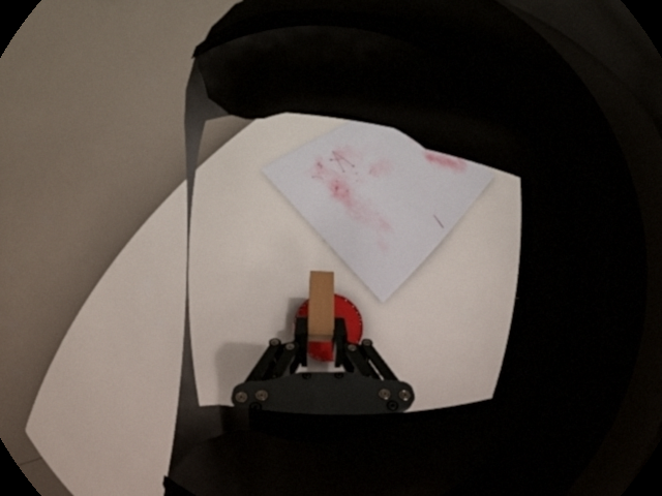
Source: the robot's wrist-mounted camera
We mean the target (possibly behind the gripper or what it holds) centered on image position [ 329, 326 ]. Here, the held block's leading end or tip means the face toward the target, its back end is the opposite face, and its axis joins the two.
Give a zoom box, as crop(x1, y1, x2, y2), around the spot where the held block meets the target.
crop(220, 250, 390, 420)
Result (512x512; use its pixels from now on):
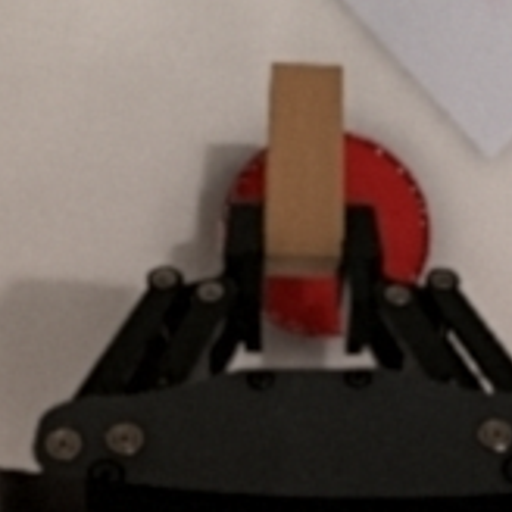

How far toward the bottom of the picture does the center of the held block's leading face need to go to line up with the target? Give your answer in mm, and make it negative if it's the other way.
+8.0

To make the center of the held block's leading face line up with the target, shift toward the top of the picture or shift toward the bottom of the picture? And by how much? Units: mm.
Down, 8.0 mm

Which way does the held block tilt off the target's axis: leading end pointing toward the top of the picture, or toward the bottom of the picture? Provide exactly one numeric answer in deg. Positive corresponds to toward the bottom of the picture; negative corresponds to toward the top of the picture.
+8

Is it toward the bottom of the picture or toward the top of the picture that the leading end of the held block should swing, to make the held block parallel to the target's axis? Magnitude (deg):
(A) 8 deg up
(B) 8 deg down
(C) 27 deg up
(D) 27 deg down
A

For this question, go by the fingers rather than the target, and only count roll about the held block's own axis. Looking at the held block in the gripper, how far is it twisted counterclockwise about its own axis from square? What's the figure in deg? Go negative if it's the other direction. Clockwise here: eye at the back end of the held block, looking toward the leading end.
-1

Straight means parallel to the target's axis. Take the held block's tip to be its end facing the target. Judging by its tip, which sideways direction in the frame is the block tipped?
Right

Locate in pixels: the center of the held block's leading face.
[299, 190]

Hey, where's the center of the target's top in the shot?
[329, 231]

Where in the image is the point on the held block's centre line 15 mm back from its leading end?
[302, 173]

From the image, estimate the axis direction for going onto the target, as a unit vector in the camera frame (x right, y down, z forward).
[-0.18, 0.35, 0.92]

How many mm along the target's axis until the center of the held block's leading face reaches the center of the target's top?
Can't tell exactly from nearly end-on: probably 33 to 58 mm. A look from the side would settle it.

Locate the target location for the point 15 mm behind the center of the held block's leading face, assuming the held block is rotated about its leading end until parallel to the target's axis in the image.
[308, 182]

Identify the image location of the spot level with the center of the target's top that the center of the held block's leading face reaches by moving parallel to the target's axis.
[282, 204]

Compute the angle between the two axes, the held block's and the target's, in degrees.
10 deg
